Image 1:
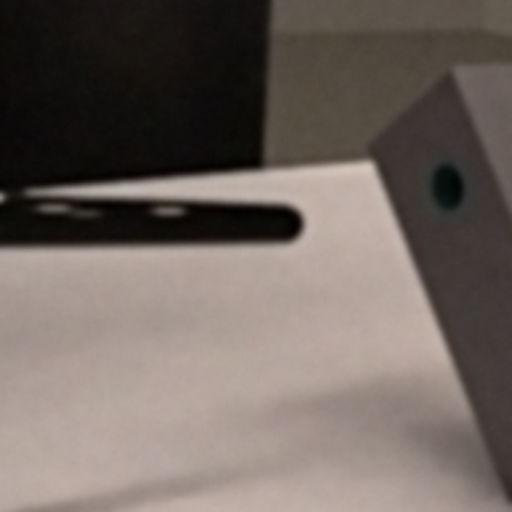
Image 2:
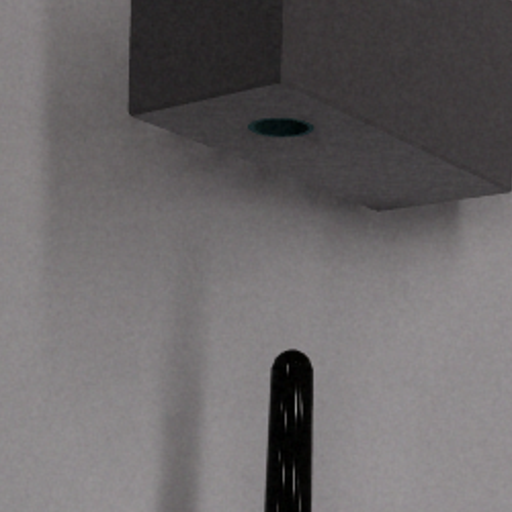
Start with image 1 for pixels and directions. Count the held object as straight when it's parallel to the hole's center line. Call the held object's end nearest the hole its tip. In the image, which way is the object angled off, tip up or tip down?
Tip down
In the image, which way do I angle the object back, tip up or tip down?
Tip up
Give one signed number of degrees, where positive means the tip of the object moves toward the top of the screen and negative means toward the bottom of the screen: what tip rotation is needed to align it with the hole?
6
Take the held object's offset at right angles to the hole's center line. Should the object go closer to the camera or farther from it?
Farther
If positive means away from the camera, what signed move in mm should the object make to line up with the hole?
+2 mm
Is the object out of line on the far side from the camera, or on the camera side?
On the camera side, 2 mm.
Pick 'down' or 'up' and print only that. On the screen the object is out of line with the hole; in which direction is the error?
down
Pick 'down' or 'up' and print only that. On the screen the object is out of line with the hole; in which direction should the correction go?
up
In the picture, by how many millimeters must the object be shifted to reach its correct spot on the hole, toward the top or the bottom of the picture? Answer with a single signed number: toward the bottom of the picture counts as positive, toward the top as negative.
-3 mm
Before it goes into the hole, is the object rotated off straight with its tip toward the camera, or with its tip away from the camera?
It's rotated with its tip away from the camera.
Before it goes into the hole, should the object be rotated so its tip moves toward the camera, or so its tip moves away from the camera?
It should be rotated so its tip moves toward the camera.
